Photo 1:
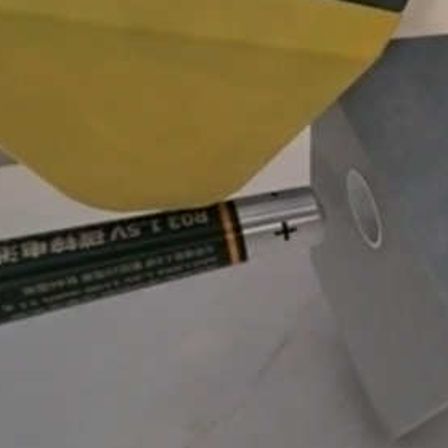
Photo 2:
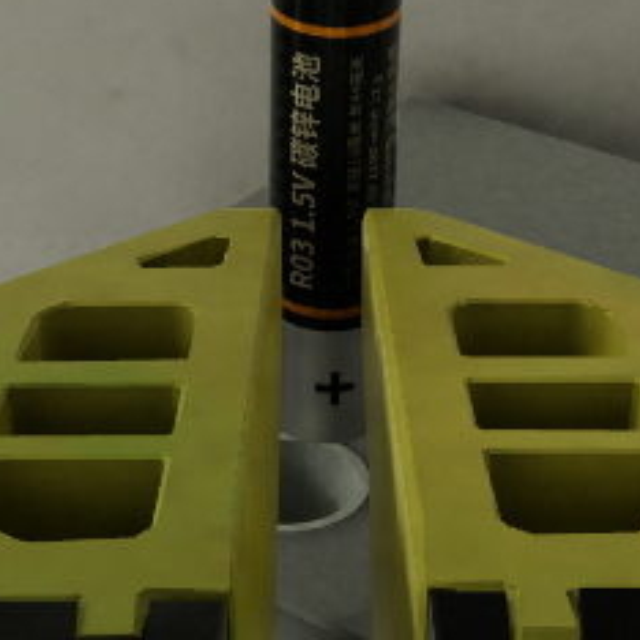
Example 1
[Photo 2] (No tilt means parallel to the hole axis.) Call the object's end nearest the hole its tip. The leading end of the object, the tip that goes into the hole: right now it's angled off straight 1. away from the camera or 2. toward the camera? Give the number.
1

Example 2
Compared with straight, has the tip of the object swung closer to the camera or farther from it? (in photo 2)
farther

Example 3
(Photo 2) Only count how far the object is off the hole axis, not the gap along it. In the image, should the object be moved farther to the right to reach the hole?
No

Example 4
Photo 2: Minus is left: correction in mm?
-3.4 mm

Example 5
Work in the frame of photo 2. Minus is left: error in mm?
3.4 mm
